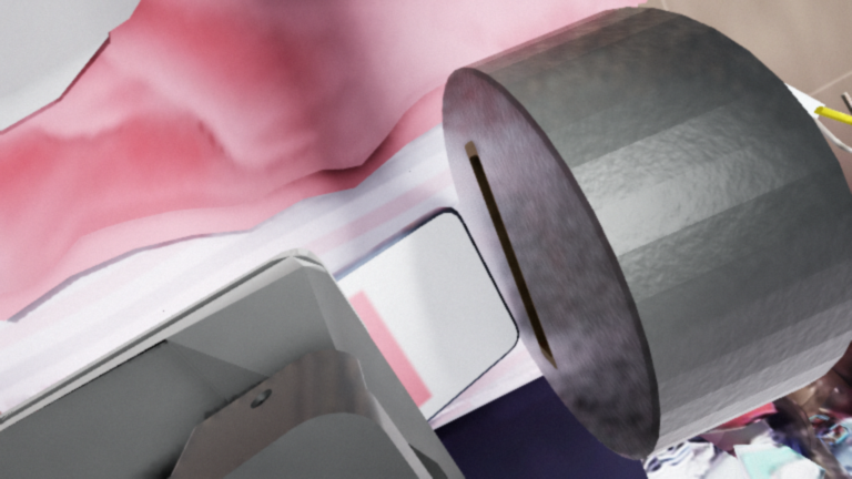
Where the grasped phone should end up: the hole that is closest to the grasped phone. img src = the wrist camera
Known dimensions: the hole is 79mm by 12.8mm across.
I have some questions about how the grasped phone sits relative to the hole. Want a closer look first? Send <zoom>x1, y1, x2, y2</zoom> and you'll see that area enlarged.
<zoom>290, 80, 640, 430</zoom>
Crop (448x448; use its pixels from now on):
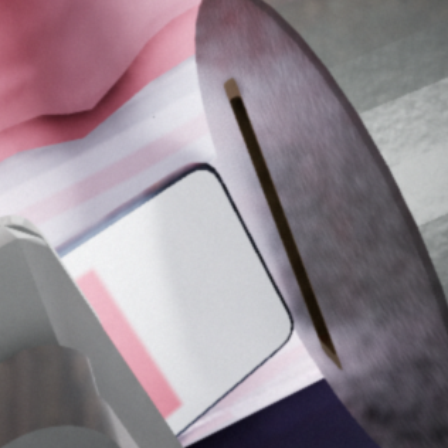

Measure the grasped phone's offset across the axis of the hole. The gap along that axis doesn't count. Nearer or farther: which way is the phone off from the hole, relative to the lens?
Farther

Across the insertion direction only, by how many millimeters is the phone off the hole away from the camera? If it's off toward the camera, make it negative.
+27.8 mm

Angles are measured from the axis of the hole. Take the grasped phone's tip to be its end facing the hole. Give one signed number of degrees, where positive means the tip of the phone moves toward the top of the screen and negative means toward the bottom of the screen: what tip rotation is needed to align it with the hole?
-13

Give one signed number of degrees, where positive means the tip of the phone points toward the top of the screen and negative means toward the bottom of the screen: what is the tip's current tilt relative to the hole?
13

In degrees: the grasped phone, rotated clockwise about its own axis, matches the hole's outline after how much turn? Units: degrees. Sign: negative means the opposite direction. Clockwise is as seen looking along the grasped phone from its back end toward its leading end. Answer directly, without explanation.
-7

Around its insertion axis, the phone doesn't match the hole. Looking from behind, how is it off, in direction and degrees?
Clockwise by 7°

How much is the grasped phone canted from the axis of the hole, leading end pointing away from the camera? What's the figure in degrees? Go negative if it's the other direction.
+12

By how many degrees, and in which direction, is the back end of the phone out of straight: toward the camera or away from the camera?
12°, toward the camera

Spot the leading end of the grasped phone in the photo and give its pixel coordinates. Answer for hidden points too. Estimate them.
[253, 246]

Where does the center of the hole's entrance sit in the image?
[283, 228]

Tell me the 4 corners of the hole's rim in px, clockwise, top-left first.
[229, 99], [239, 94], [337, 358], [319, 338]

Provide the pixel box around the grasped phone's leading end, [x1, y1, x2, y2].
[206, 162, 296, 322]

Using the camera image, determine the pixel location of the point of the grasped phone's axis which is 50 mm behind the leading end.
[135, 335]

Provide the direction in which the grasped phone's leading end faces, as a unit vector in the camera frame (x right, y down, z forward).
[0.80, -0.54, 0.27]

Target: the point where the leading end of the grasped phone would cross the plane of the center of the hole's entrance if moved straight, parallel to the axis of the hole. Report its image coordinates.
[267, 240]

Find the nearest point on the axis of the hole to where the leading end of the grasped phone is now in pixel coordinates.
[265, 236]

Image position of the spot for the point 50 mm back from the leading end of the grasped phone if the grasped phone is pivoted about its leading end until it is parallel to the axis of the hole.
[120, 303]
